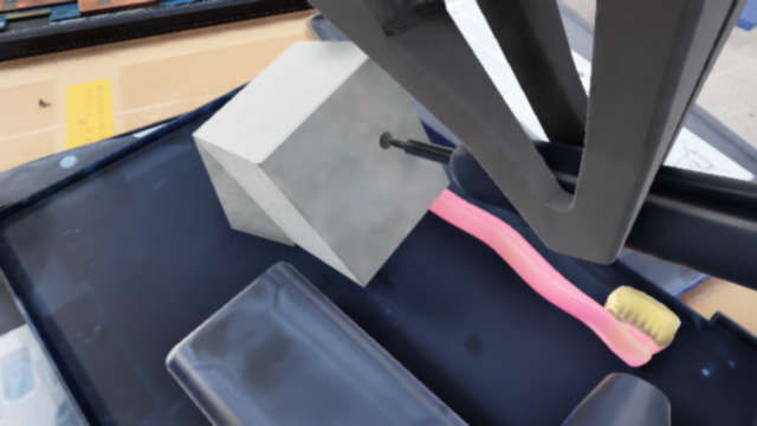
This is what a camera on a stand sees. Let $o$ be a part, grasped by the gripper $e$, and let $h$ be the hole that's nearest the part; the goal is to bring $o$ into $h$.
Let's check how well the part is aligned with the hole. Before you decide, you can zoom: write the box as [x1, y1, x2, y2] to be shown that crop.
[350, 90, 470, 210]
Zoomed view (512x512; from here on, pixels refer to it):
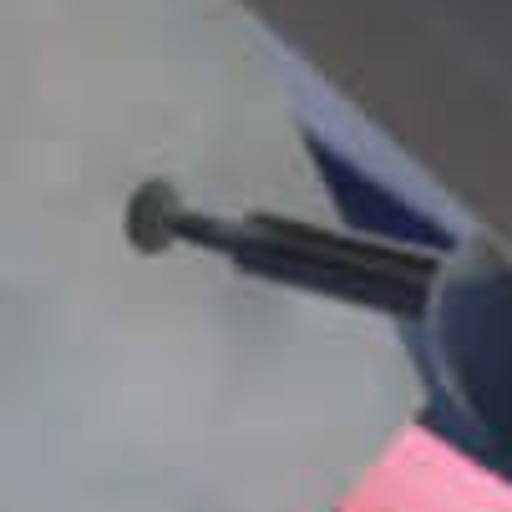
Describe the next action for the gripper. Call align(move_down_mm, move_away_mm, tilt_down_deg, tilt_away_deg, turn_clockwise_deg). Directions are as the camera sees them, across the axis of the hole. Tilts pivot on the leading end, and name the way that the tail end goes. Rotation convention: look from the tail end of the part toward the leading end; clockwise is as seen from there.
align(-0.1, 0.0, 0, -1, 0)
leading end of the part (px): [163, 220]
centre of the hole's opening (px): [155, 216]
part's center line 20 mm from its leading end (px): [358, 270]
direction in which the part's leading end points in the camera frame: [-0.66, -0.29, 0.70]
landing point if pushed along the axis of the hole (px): [154, 217]
